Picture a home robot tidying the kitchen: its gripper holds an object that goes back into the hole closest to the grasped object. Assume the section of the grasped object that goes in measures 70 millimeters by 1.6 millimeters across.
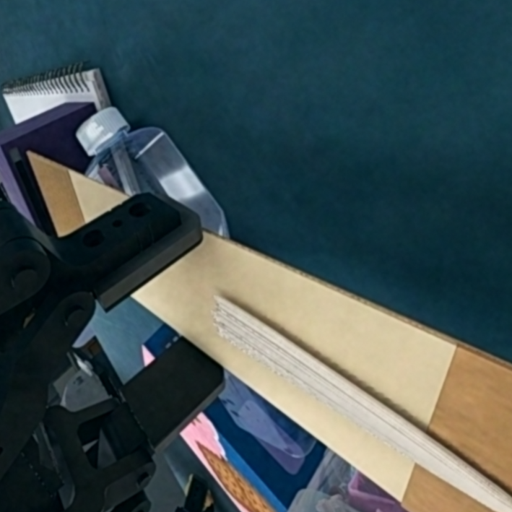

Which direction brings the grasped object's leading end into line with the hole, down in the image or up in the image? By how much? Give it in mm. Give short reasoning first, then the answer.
Leading end at [45, 200], hole at [39, 211]
Gap along the axis ≈ 10.3 mm
Pushed straight in, it lands at [39, 196]
Its miss has a component of 15.3 px up in the image
Scale that way ≈ 1.54 px/mm
Offset = 15.3 / 1.54 = 9.9 mm
Answer: 9.9 mm down
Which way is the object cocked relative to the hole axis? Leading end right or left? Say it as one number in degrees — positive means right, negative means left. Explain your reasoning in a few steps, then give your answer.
Leading end at [45, 200]
50 mm back along its center line: [97, 233]
If it were straight, that would be at [86, 225]
The difference has a component of 12.4 px right
At about 1.8 px/mm, that's 12.4 / 1.8 = 6.9 mm
Its rear end leans asin(6.9 / 50) = 8° that way, so its leading end points left
Answer: -8
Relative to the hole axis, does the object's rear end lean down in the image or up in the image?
down
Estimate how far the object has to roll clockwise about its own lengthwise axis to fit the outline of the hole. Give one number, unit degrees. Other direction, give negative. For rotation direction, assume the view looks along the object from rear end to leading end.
1
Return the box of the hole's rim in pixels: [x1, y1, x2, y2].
[14, 159, 62, 259]
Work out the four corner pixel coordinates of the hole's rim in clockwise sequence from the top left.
[14, 162], [20, 159], [62, 255], [56, 259]
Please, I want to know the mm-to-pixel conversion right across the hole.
1.5
